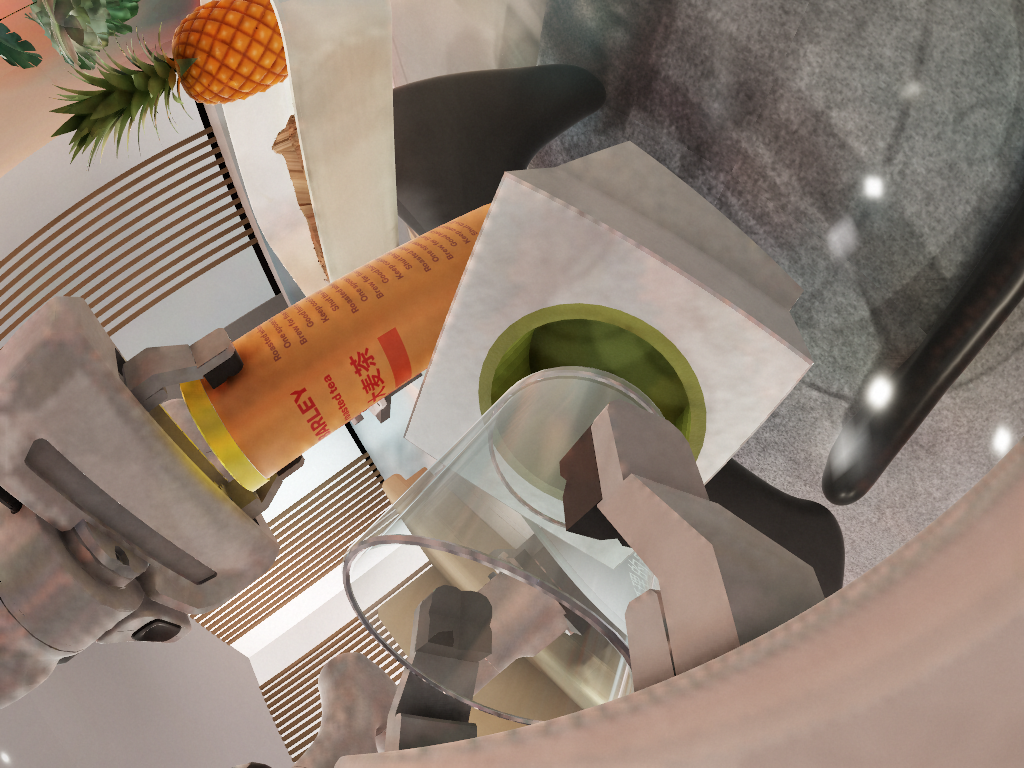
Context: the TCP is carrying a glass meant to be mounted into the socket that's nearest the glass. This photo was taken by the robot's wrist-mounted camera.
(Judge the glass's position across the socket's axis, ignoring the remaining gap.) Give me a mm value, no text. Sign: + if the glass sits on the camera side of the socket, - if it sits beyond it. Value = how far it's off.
-4.8

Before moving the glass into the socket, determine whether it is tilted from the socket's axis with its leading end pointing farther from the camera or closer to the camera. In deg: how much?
Farther, 0.6 degrees

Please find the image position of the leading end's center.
(582, 450)

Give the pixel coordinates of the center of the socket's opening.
(586, 418)

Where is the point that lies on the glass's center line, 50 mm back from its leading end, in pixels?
(519, 579)

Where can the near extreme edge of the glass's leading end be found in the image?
(618, 374)

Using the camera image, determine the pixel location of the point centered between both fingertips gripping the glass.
(517, 534)

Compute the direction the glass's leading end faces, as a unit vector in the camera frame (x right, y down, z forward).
[0.38, -0.44, 0.82]

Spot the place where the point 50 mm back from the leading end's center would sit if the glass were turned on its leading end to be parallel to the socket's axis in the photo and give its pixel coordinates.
(519, 580)

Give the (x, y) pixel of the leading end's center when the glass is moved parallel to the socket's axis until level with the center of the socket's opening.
(589, 434)
